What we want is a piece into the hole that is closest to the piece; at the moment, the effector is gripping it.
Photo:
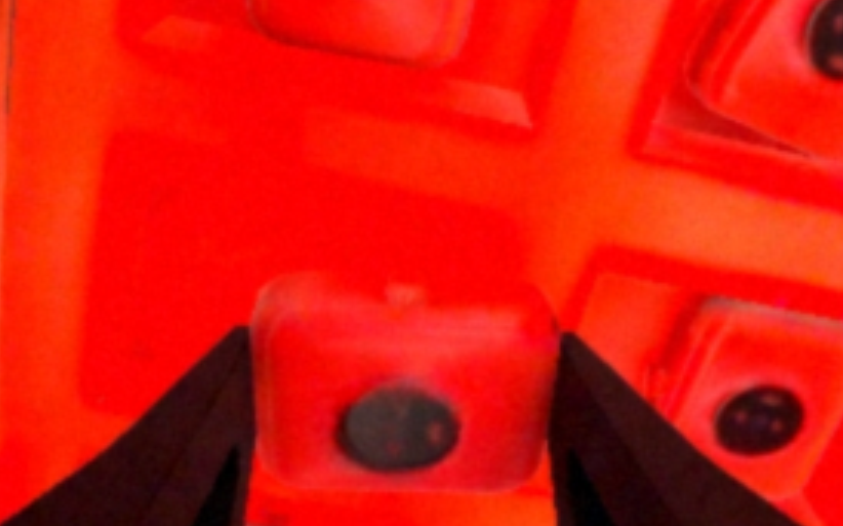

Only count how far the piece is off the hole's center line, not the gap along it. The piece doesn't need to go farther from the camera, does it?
Yes, it does.
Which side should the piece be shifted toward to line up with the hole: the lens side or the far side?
the far side
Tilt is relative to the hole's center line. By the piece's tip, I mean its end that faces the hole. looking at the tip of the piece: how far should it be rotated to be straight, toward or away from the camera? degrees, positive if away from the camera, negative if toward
+4°
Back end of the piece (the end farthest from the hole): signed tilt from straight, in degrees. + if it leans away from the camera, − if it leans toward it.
4°
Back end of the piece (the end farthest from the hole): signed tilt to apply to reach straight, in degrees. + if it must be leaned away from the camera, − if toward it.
-4°
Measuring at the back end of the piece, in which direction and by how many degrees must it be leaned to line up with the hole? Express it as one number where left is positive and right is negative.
+2°
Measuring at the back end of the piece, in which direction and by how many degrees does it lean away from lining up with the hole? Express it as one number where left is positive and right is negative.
-2°
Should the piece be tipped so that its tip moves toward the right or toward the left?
Its tip should move toward the right.
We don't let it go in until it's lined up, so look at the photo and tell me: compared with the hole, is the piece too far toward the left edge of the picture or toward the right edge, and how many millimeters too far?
Toward the right edge, 18.3 mm
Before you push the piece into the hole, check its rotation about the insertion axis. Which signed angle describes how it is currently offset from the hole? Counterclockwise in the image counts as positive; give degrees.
+11°
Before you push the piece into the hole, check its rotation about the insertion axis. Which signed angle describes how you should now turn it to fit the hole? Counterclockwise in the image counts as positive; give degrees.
-11°
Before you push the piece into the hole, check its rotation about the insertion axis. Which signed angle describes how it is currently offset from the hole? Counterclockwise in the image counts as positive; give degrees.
+11°
